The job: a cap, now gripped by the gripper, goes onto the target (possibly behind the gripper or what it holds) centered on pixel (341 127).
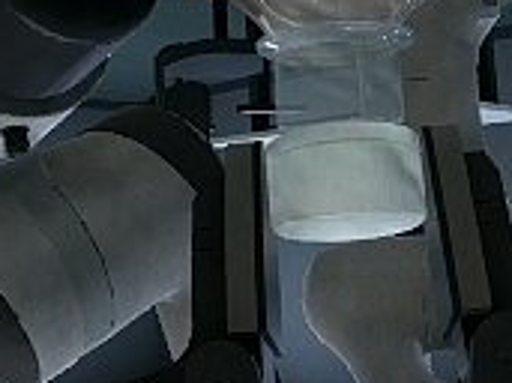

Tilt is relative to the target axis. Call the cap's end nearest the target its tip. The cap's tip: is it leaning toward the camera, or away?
away
